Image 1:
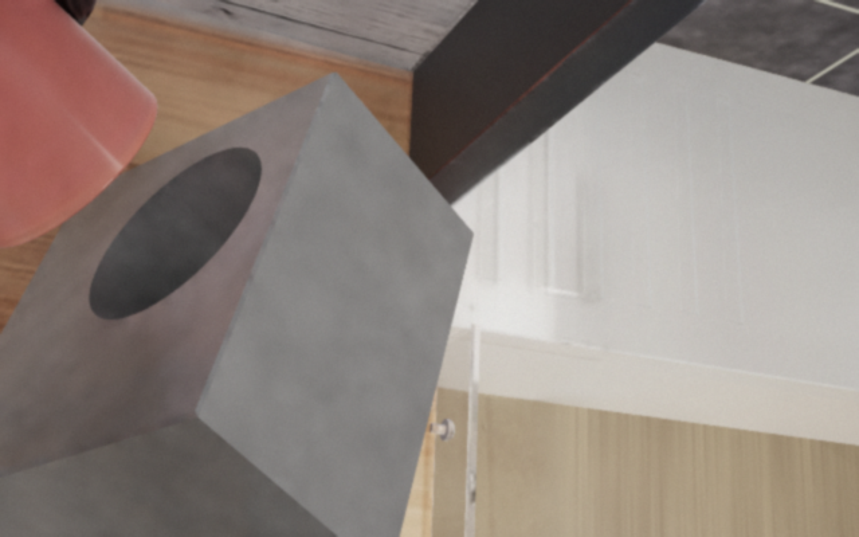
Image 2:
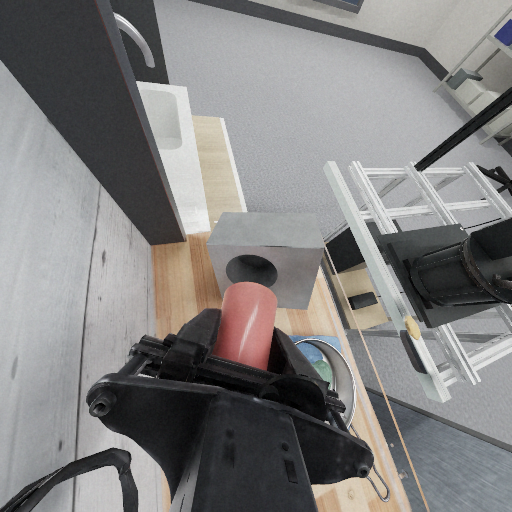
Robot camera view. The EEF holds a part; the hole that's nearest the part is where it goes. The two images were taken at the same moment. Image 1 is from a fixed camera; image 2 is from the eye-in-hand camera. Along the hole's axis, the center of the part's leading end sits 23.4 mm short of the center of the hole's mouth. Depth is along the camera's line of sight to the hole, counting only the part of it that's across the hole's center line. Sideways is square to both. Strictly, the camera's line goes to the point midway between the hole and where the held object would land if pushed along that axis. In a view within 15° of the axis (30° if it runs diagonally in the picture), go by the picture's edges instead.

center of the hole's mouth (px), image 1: (173, 230)
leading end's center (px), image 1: (70, 167)
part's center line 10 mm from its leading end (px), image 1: (35, 130)
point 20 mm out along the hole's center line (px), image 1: (104, 163)
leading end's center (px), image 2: (250, 300)
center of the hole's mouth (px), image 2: (251, 274)
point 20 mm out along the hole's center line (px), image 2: (248, 292)
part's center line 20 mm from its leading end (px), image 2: (246, 323)
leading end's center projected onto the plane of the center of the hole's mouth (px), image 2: (254, 278)
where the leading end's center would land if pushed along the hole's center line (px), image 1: (153, 244)
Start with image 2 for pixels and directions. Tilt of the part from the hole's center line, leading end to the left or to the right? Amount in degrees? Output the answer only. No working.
1° right
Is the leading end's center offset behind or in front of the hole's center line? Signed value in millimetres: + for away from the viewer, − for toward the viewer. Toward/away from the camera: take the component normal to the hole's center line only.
4.6
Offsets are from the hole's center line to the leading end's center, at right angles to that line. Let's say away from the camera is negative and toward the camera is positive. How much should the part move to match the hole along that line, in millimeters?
+4.6 mm
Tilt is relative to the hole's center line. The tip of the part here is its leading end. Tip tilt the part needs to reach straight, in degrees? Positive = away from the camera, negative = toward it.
-4°
